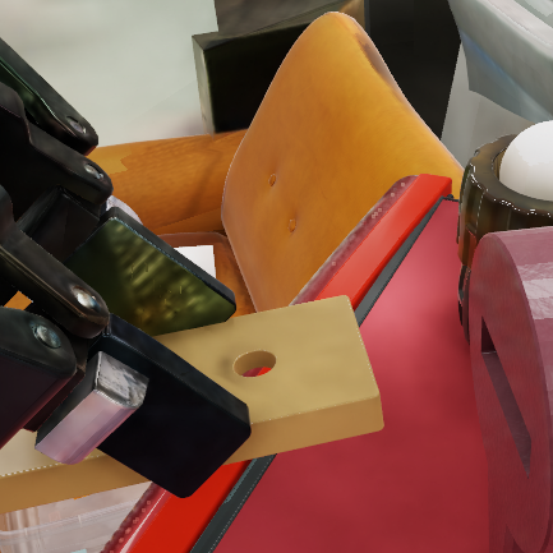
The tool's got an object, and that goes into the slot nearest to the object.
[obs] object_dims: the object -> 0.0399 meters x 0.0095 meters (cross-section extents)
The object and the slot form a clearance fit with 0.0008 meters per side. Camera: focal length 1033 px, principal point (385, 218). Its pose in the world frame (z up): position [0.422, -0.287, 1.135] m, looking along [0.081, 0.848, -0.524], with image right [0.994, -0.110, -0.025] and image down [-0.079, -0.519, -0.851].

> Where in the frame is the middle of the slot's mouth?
(503, 392)
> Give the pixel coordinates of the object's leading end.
(365, 357)
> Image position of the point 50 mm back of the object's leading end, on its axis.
(142, 404)
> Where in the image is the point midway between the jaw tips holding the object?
(214, 388)
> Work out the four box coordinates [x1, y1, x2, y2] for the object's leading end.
[347, 293, 385, 430]
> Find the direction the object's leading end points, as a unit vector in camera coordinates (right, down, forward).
[0.97, -0.19, 0.13]
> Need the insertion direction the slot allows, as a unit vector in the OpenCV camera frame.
[0.99, -0.10, 0.12]
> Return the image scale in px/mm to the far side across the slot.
1.0
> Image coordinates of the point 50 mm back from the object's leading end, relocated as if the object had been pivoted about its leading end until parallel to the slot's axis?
(140, 384)
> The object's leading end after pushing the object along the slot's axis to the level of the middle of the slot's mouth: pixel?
(486, 342)
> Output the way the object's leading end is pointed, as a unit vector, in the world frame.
[0.99, 0.10, 0.07]
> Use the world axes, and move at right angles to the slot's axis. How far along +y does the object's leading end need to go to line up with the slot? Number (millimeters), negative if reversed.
-16
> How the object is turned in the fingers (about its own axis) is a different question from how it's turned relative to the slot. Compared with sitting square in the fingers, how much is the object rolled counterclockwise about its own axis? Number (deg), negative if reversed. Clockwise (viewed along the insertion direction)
-1
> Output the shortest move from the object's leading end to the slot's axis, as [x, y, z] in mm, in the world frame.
[0.7, -15.6, -1.4]
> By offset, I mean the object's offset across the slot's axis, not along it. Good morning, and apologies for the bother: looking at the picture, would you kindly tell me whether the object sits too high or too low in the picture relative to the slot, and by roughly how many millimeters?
Too high, by 11 mm
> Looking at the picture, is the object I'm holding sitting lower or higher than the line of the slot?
higher
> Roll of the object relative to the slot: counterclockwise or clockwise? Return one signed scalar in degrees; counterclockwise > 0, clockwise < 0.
3
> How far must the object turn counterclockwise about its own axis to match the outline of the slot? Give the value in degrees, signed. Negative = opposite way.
-3
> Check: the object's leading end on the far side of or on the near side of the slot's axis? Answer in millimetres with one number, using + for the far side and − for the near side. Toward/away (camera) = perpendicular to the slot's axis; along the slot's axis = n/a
11
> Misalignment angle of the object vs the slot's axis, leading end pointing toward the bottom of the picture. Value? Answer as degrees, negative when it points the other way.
-5
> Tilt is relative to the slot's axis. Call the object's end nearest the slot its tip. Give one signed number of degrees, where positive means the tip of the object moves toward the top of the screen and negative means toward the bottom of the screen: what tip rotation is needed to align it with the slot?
-5
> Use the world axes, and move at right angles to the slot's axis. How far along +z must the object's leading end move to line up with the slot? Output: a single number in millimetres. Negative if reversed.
-1
